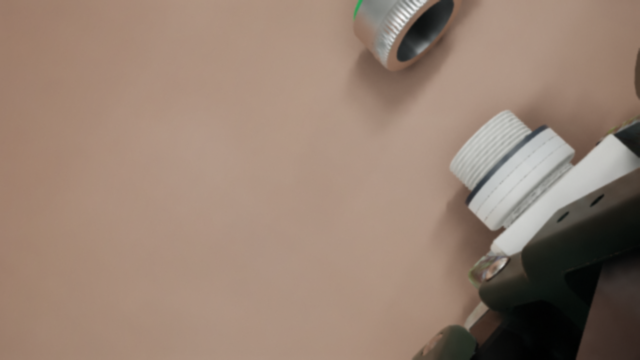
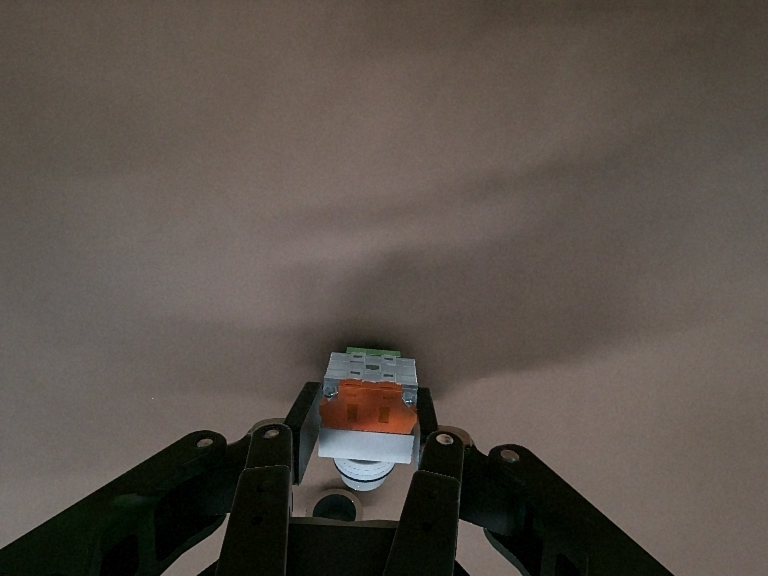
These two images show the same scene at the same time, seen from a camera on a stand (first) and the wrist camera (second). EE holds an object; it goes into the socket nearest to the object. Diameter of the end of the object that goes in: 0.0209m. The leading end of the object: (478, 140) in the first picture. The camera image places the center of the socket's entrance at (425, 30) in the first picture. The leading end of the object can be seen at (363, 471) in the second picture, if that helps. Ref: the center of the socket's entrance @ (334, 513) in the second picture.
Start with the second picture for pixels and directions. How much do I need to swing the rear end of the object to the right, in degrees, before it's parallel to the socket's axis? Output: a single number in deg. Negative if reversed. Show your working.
Leading end at (363, 471)
50 mm back along its center line: (371, 377)
If it were straight, that would be at (370, 378)
The difference has a component of 1.4 px to the right
At about 2.49 px/mm, that's 1.4 / 2.49 = 0.6 mm
Its rear end leans asin(0.6 / 50) = 1° that way, so its leading end points to the left
=> -1

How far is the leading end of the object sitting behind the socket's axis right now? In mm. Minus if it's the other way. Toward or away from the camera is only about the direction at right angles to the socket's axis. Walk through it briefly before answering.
The second picture: leading end at (363, 471), socket at (334, 513)
The first picture: leading end at (478, 140), socket at (425, 30)
Let g be the gap along the axis, d the offset away from the second picture's camera, and s the offset to the right in the second picture
s ≈ 12.5 mm
In the second picture it looks 15.8 mm out along the axis: 0.59 g + 0.8 d - 0.04 s = 15.8
In the first picture it looks 28.3 mm out along the axis: 0.94 g + 0.32 d - 0.09 s = 28.3
Solving: g = 32.5 mm, d = -3.6 mm
=> -3.6

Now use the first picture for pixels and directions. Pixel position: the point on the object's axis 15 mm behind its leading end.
(522, 182)

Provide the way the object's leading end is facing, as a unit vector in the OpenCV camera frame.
[-0.65, -0.70, 0.29]

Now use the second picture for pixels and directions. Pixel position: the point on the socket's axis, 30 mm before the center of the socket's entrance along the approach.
(336, 467)

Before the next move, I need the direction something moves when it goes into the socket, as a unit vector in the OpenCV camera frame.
[-0.07, 0.93, 0.36]

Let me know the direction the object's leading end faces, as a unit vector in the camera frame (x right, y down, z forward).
[-0.08, 0.93, 0.36]

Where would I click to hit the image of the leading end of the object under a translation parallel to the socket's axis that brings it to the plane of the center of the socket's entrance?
(359, 521)

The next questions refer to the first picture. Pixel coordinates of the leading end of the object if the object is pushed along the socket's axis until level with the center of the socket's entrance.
(390, 57)
